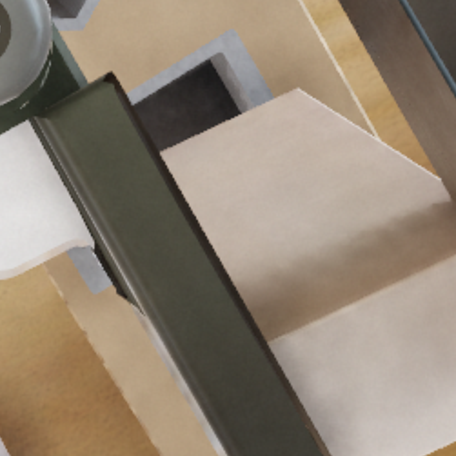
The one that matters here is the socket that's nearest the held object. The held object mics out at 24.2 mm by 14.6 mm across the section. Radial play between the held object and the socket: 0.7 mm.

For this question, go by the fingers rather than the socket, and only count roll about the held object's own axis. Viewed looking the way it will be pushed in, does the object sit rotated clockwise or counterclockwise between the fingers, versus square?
clockwise

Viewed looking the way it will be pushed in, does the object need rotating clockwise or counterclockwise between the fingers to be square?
counterclockwise

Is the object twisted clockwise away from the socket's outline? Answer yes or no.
Yes

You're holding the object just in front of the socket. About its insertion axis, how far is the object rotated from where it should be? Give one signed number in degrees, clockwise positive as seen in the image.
+6.8°

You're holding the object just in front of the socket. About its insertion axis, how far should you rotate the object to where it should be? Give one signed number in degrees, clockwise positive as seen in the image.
-6.8°

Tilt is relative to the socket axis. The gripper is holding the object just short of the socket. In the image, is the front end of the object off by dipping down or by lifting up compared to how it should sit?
down

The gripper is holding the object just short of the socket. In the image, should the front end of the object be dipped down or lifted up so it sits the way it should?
up

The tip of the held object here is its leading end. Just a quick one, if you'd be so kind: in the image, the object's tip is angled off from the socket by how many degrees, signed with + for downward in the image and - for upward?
+1.7°

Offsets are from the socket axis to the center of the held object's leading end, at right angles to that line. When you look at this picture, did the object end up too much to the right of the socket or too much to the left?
right

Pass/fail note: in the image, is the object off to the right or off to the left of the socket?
Off to the right

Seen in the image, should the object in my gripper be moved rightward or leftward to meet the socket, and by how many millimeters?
Leftward, 4 mm
